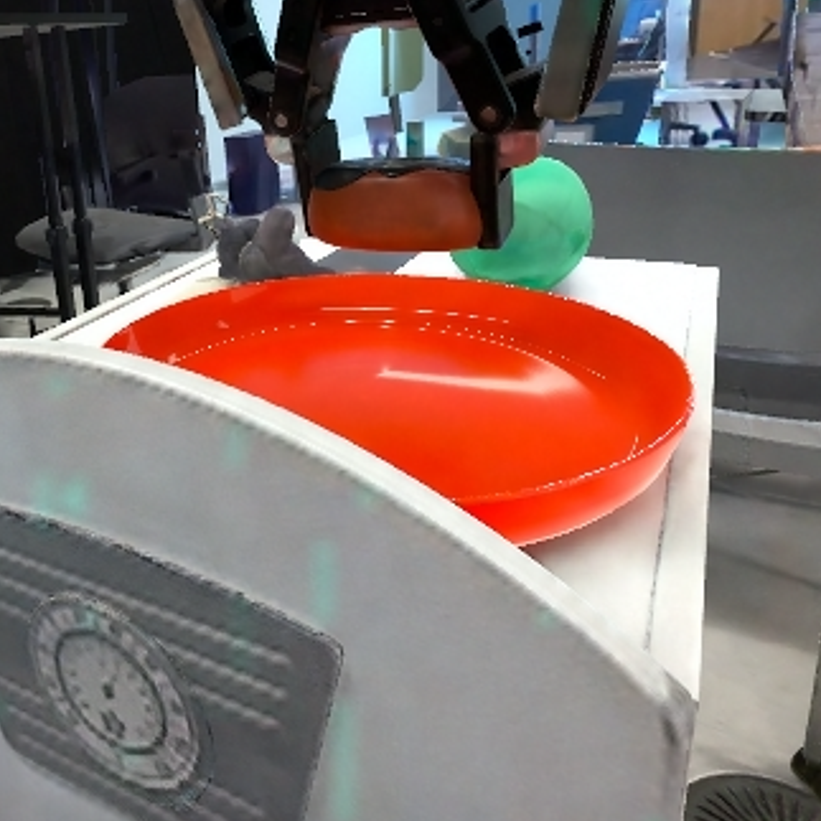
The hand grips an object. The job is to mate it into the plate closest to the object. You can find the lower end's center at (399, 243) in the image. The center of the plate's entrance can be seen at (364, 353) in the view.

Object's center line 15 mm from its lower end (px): (400, 198)
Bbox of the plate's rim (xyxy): [90, 275, 683, 507]
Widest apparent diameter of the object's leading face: 170 px
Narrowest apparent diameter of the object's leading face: 19 px
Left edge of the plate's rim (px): (105, 351)
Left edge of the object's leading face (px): (316, 241)
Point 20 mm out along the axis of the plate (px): (363, 295)
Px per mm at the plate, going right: 3.1
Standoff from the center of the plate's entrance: 31 mm
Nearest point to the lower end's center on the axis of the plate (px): (362, 261)
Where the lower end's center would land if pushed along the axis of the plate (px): (399, 329)
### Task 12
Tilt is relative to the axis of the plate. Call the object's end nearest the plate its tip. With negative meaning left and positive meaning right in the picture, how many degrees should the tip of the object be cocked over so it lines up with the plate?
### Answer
3°
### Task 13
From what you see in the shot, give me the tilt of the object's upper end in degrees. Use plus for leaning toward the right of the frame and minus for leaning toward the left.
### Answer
3°
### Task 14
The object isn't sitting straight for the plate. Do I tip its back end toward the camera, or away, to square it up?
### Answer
Toward
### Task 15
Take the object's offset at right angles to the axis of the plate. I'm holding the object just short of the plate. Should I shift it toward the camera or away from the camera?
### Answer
I should shift it toward the camera.
